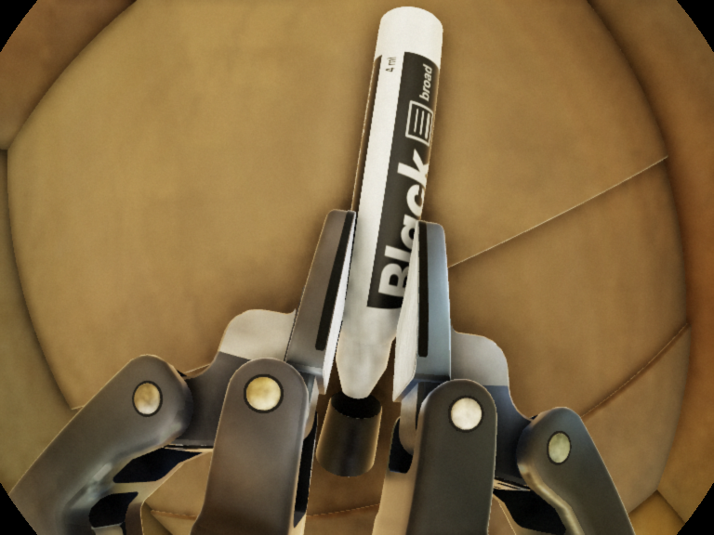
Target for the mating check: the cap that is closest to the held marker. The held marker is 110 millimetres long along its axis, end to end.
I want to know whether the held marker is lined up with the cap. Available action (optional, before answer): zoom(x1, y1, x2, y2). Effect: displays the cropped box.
zoom(210, 220, 450, 460)
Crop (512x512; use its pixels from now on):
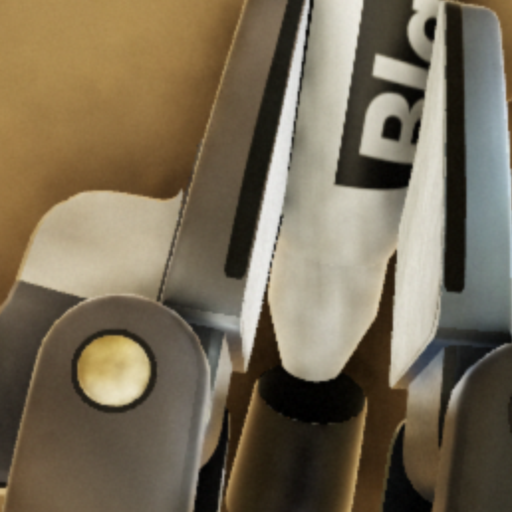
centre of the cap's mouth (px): (311, 392)
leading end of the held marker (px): (311, 364)
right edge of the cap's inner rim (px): (365, 402)
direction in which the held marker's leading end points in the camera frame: [-0.15, 0.98, 0.15]
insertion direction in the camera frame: [-0.16, 0.98, 0.13]
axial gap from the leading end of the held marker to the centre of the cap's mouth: 2.9 mm
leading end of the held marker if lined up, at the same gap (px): (315, 375)
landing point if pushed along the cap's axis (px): (307, 381)

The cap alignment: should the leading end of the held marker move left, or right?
right

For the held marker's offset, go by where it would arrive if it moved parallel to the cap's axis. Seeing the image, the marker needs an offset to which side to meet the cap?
The right

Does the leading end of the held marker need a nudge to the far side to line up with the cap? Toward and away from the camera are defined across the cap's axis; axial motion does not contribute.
no

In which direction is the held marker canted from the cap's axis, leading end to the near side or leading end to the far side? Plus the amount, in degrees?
far side, 1°

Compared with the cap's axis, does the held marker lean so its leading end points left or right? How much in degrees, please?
right, 1°
